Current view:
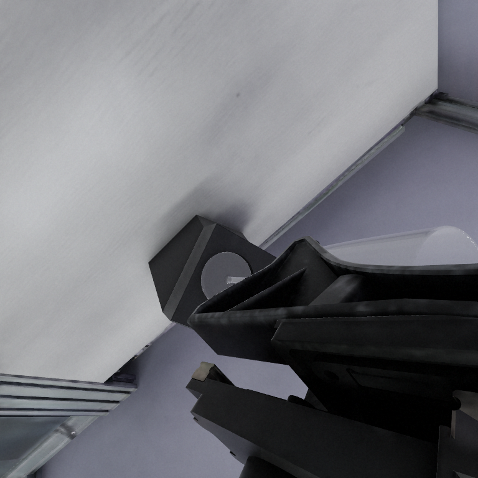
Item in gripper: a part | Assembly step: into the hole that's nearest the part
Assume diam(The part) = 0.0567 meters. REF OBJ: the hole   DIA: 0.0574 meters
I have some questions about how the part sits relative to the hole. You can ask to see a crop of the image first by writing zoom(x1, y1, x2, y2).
zoom(170, 250, 270, 350)
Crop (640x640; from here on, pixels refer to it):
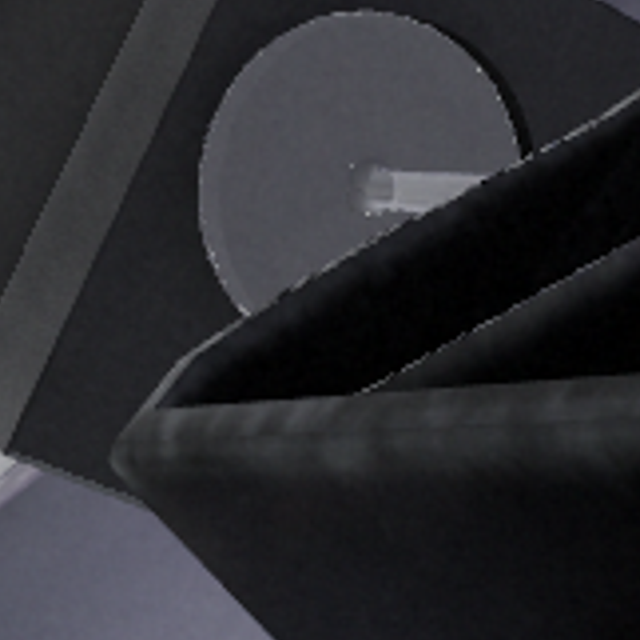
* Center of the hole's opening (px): (384, 187)
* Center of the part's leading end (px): (364, 186)
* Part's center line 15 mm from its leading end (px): (402, 190)
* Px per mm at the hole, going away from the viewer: 5.5
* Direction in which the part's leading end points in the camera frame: [-0.43, 0.10, 0.90]
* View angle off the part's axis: 23 degrees
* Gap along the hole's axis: 4 mm
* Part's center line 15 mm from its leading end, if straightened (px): (402, 194)
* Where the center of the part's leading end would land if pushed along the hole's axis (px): (355, 184)
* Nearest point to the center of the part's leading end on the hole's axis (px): (393, 189)

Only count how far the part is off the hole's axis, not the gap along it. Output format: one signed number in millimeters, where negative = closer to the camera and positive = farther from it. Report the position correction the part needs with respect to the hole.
5

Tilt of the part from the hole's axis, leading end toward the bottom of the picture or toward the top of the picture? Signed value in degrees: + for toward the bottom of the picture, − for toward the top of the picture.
3

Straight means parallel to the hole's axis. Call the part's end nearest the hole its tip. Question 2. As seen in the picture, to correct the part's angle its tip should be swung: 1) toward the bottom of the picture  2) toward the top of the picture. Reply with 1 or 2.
2
